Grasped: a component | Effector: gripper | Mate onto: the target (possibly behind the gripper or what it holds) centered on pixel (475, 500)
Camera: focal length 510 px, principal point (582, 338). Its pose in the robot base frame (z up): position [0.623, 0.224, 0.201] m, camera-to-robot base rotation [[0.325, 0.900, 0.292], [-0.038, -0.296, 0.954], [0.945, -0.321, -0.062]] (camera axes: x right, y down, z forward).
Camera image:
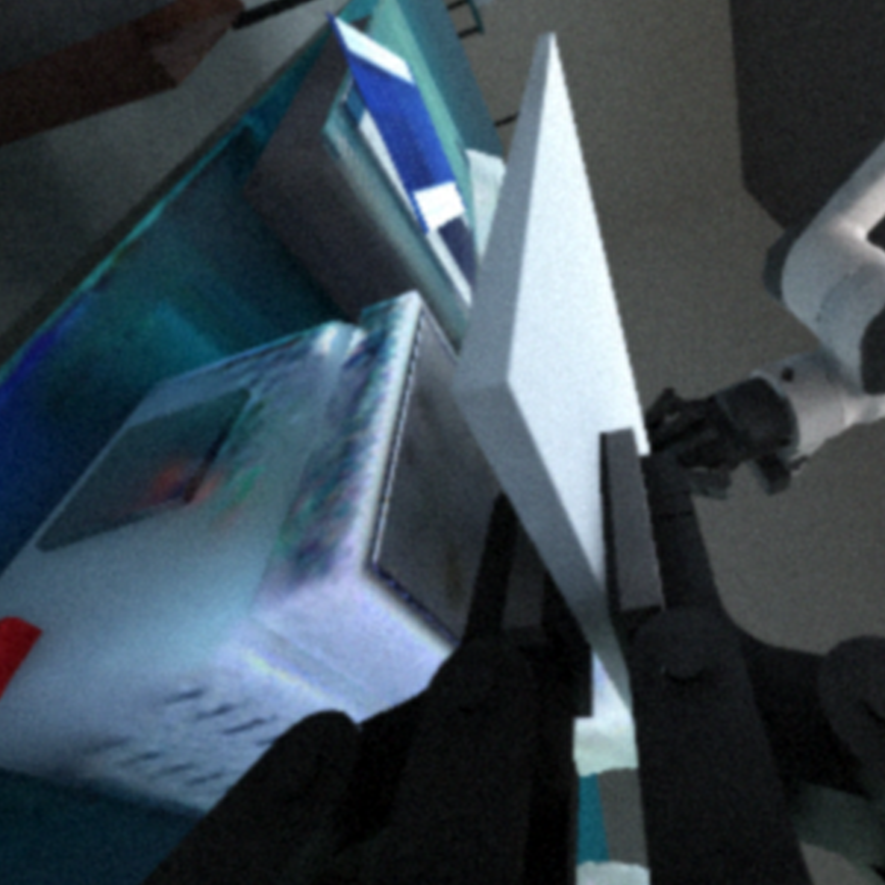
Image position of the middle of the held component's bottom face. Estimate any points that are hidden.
(618, 446)
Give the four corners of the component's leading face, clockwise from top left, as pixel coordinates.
(537, 35), (641, 453), (695, 832), (446, 393)
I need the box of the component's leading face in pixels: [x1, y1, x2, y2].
[446, 35, 695, 832]
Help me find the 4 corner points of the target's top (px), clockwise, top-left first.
(417, 290), (524, 468), (543, 742), (350, 582)
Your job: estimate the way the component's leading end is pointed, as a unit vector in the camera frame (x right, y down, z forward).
[-0.97, 0.19, 0.12]
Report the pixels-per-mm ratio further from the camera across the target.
0.9
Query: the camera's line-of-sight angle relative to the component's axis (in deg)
85
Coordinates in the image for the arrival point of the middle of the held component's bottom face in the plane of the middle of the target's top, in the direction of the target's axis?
(459, 498)
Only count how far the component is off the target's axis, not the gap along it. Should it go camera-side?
No.
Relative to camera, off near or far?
Near
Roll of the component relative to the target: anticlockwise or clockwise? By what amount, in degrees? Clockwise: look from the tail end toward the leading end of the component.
1° anticlockwise
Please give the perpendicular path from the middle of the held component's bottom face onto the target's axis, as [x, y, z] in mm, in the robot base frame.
[10.5, 12.9, 0.0]
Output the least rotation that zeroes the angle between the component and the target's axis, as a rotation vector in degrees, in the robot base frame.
[-6, -6, 0]
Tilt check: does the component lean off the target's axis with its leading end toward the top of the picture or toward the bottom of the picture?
Up
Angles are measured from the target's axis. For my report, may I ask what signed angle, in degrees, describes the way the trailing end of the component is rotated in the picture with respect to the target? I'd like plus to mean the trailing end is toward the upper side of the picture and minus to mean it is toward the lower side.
-8°
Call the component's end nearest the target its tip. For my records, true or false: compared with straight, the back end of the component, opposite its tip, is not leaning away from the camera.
True
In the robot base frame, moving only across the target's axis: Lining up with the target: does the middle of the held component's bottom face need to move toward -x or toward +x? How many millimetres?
10.5 mm +x
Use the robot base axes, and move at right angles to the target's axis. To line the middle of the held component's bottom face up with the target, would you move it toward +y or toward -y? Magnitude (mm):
12.9 mm +y
